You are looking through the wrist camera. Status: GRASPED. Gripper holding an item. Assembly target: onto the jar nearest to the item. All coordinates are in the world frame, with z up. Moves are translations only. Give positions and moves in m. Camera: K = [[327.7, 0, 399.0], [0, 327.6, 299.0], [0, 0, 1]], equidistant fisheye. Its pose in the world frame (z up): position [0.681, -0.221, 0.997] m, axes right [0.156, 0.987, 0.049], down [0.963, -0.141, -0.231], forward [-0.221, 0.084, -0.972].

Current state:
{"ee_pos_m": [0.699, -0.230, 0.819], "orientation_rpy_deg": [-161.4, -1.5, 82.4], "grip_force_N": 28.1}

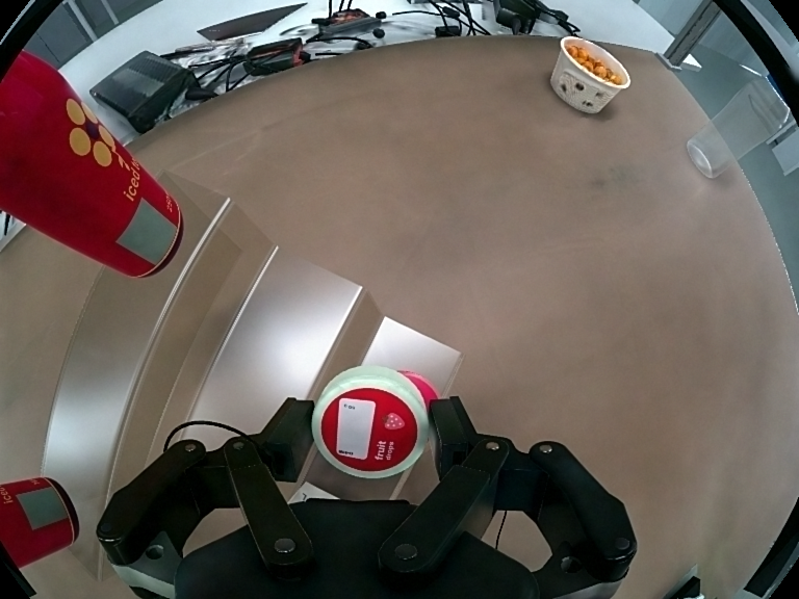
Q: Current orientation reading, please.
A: [-161.4, -1.5, 82.4]
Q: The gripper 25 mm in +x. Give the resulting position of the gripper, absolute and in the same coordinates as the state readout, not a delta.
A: [0.724, -0.230, 0.819]
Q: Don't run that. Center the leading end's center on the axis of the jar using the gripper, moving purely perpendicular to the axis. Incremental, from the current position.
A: [0.004, 0.016, 0.000]
